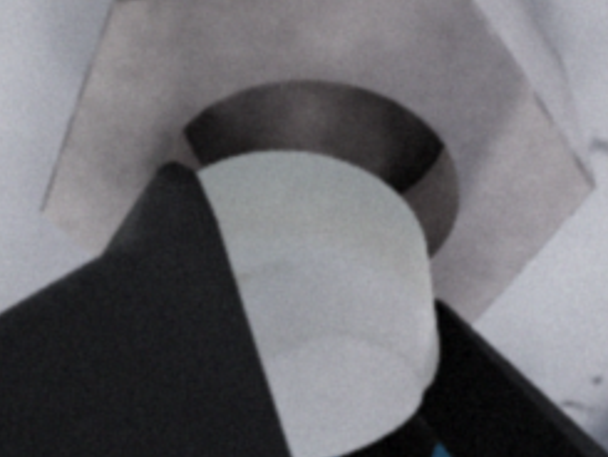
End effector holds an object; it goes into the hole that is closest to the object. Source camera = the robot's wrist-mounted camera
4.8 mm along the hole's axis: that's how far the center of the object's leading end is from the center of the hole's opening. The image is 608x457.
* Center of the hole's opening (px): [309, 201]
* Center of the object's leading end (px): [286, 266]
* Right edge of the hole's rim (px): [458, 212]
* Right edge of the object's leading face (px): [426, 275]
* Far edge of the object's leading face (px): [280, 360]
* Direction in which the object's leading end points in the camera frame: [0.01, -0.65, 0.76]
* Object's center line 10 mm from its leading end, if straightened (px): [280, 336]
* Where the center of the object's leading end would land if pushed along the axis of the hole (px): [288, 235]

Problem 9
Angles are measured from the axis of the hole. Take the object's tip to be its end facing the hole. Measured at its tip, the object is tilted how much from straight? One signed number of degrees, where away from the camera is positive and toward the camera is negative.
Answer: +5.1°

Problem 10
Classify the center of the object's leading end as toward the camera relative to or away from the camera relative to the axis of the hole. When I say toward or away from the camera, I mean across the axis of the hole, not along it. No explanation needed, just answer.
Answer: Away
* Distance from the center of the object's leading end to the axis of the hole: 6.0 mm
